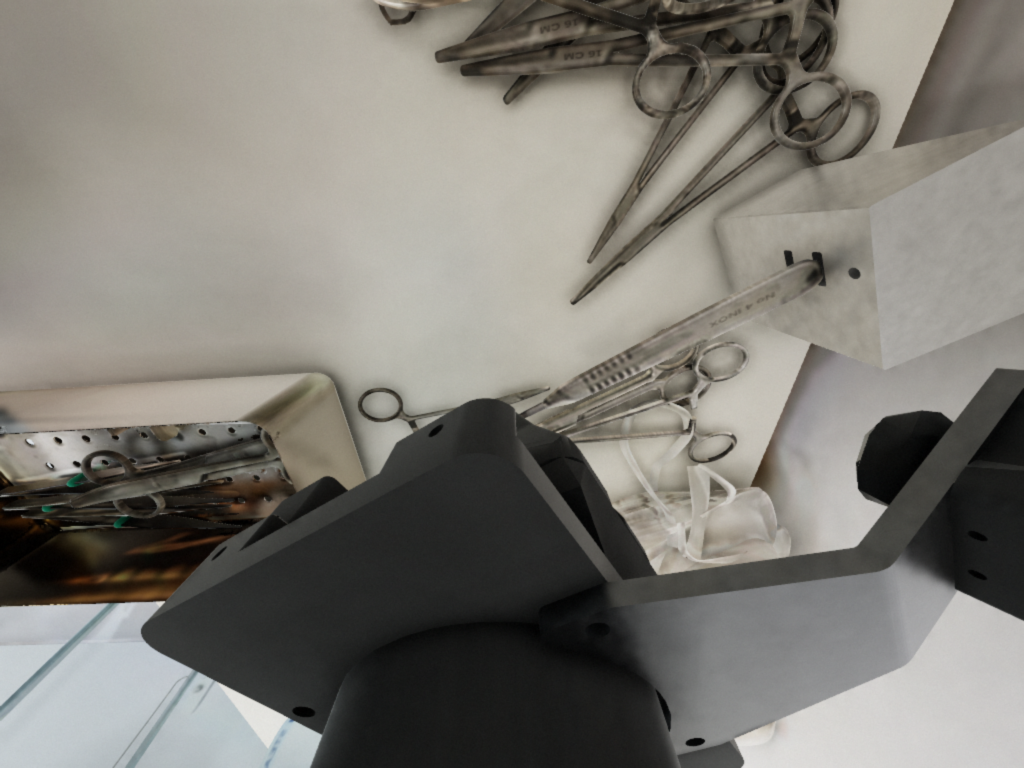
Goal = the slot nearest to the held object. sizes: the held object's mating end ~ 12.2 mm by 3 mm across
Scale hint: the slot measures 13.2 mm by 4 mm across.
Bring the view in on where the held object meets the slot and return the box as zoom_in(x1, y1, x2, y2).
zoom_in(690, 220, 850, 380)
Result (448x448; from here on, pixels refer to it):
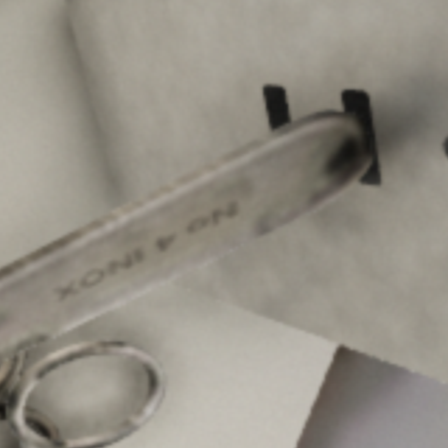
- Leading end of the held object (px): [363, 136]
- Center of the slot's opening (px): [361, 138]
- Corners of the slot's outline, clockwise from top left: [340, 89], [368, 90], [382, 187], [355, 182]
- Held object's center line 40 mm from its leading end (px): [37, 297]
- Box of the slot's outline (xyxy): [340, 89, 382, 187]
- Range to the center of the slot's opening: 16.2 cm
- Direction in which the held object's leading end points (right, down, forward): [0.85, -0.45, -0.29]
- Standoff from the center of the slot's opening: 1.2 mm
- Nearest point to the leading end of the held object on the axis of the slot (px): [351, 143]
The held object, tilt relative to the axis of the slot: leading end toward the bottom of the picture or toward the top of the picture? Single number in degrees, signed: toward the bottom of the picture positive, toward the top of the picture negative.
0
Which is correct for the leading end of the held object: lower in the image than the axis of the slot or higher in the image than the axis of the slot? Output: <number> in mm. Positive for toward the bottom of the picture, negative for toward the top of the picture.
-0.1
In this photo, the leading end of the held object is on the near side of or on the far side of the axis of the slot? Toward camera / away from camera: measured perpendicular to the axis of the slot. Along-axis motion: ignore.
Near side
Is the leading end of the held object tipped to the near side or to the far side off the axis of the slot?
Near side
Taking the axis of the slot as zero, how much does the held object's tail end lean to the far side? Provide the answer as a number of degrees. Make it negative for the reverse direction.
4
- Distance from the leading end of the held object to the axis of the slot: 2.3 mm
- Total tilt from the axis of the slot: 4°
